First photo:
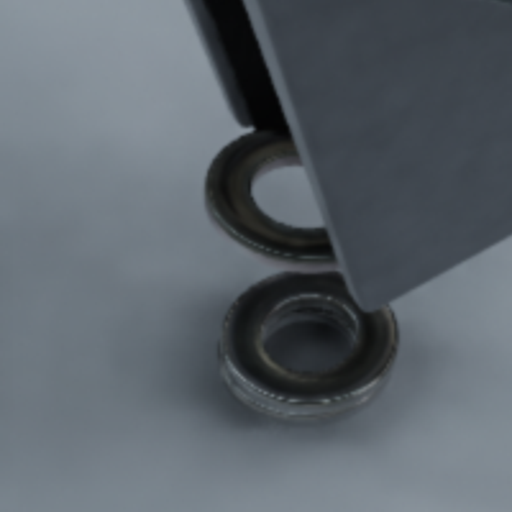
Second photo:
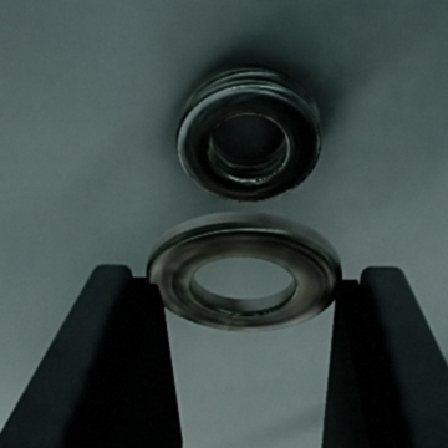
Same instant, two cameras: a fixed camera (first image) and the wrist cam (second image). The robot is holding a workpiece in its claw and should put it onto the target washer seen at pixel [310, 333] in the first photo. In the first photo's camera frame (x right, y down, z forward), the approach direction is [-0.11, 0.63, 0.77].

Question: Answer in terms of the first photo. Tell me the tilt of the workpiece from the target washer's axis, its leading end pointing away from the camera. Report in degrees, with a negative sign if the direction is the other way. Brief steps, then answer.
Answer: If it were straight, the workpiece would be seen about 42° from end-on
It's seen about 45° from end-on
Its tail end leans 45 - 42 = 3° farther from the camera, so its leading end points closer to the camera
Answer: -3
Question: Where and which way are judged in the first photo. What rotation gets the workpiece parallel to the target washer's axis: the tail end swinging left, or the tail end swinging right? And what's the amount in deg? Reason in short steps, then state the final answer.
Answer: Leading end at (301, 203)
10 mm back along its center line: (311, 133)
If it were straight, that would be at (298, 135)
The difference has a component of 12.7 px right
At about 10.23 px/mm, that's 12.7 / 10.23 = 1.2 mm
Its tail end leans asin(1.2 / 10) = 7° that way, so its leading end points left
Answer: 7° left
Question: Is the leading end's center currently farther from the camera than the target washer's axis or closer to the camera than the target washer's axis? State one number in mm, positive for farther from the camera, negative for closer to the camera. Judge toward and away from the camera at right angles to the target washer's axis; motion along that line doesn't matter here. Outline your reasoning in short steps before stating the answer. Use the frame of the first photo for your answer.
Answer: The first photo: leading end at (301, 203), target washer at (310, 333)
The second photo: leading end at (243, 272), target washer at (248, 149)
Let g be the gap along the axis, d the offset away from the first photo's camera, and s the offset to the right in the first photo
s ≈ -0.4 mm
In the first photo it looks 13.4 mm out along the axis: 0.63 g + 0.78 d = 13.4
In the second photo it looks -0.5 mm across the axis (right is positive): 0.92 d - 0.4 s = -0.5
Solving: g = 22.2 mm, d = -0.7 mm
Answer: -0.7
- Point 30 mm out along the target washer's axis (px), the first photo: (303, 146)
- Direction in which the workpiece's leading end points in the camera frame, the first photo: [-0.22, 0.65, 0.72]
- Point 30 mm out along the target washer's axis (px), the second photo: (248, 338)
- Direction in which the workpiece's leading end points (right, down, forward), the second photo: [0.06, -0.79, 0.61]
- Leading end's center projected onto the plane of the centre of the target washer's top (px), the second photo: (244, 145)
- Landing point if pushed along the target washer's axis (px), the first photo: (306, 338)
